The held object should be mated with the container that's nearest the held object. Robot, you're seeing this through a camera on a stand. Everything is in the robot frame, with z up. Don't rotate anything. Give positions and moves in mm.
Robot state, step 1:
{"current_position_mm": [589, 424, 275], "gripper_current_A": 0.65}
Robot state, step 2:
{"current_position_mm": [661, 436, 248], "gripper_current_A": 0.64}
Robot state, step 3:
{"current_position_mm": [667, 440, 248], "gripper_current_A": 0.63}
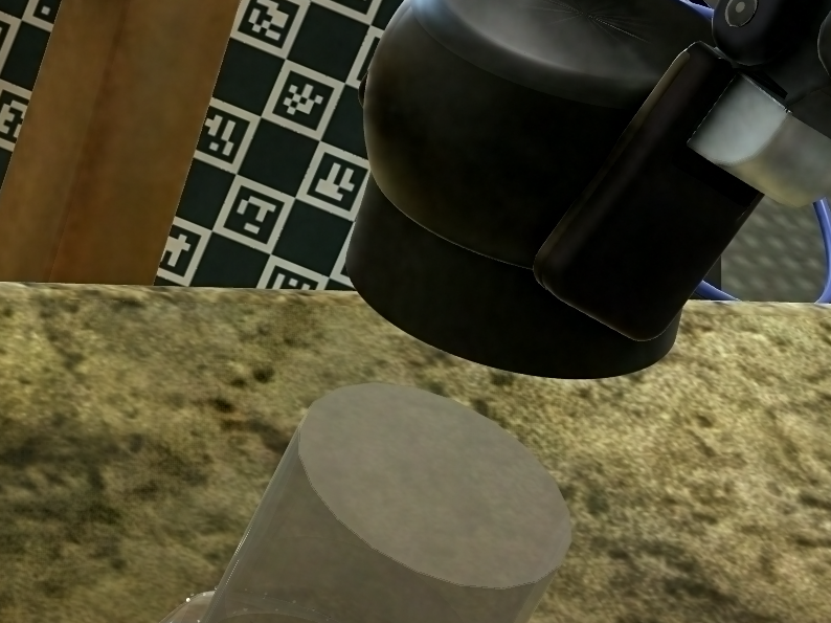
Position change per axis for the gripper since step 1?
[78, 16, -27]
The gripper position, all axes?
[667, 440, 248]
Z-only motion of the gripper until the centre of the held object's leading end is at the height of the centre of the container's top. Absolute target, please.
[667, 440, 224]
